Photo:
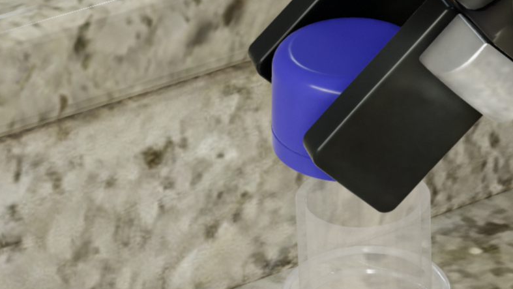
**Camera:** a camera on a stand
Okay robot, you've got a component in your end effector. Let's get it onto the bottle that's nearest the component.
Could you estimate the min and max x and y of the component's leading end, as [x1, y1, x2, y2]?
[271, 101, 431, 183]
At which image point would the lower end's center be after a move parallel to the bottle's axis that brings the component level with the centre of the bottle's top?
(353, 180)
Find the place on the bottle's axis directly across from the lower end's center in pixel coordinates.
(361, 157)
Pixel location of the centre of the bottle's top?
(362, 197)
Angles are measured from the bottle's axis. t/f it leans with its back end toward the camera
true
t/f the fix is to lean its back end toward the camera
false
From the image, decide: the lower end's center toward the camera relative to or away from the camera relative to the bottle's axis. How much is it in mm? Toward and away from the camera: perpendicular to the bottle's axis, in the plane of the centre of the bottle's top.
Away, 6 mm
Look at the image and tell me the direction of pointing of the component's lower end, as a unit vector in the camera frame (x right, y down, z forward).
[0.03, 0.85, 0.52]
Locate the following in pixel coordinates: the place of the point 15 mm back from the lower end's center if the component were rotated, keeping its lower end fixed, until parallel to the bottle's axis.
(349, 69)
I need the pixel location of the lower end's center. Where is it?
(351, 141)
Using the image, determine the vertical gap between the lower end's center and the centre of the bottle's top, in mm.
8 mm
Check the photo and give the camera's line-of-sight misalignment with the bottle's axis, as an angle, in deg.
59 degrees
